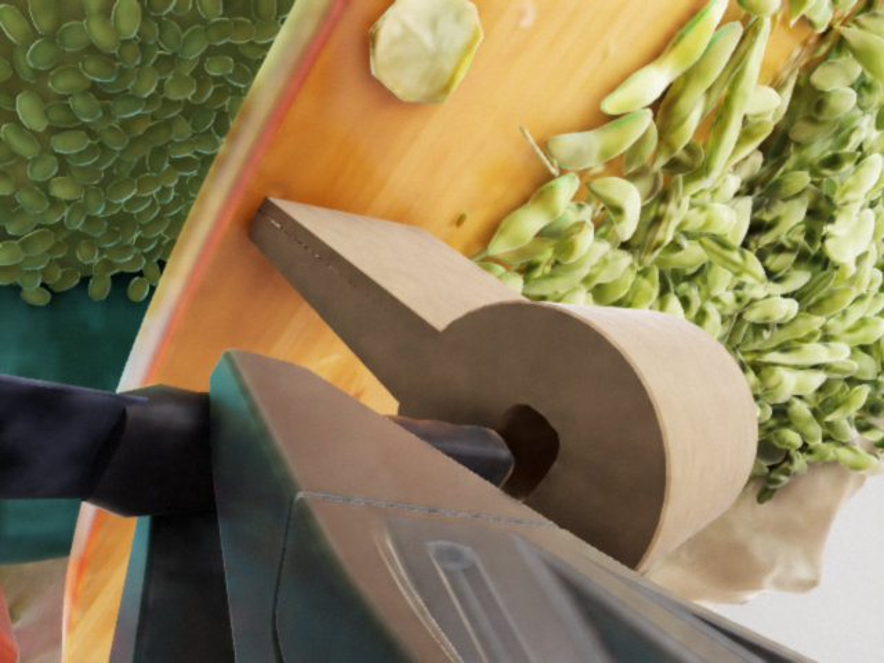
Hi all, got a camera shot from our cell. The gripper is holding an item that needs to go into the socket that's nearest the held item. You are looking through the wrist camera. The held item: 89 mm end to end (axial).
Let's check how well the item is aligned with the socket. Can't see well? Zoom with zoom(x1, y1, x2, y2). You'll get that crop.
zoom(380, 360, 620, 600)
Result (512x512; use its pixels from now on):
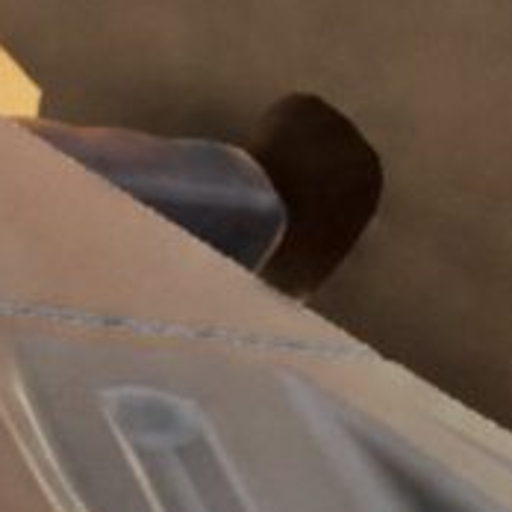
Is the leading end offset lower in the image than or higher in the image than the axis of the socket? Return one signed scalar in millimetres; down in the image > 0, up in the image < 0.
+2
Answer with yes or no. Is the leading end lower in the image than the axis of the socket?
Yes
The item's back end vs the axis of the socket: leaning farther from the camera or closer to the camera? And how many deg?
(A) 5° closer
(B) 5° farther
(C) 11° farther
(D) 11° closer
B
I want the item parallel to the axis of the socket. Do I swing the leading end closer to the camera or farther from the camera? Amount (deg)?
5° farther
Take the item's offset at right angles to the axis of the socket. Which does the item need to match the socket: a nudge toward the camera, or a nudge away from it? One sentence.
It needs a nudge toward the camera.
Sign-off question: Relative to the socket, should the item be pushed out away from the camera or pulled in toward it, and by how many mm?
In toward the camera, 3 mm
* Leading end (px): (245, 242)
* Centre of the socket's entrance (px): (286, 205)
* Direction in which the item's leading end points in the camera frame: [0.68, 0.18, 0.71]
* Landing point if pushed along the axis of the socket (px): (262, 237)
